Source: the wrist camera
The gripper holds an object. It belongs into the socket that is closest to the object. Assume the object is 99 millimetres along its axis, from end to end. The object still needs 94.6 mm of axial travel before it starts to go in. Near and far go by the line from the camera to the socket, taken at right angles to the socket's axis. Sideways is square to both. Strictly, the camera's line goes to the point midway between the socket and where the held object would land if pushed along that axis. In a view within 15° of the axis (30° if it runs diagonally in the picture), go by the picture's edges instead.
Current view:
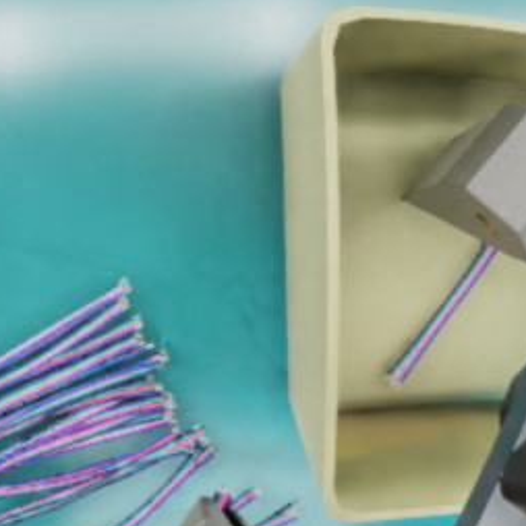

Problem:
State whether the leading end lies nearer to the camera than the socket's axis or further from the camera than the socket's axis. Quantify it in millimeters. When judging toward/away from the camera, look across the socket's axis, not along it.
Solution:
Can't tell exactly from this view: somewhere between 4.0 mm nearer and 6.0 mm further. A closer look or another angle would help.
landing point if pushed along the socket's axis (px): (471, 213)
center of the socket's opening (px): (486, 223)
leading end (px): (228, 488)
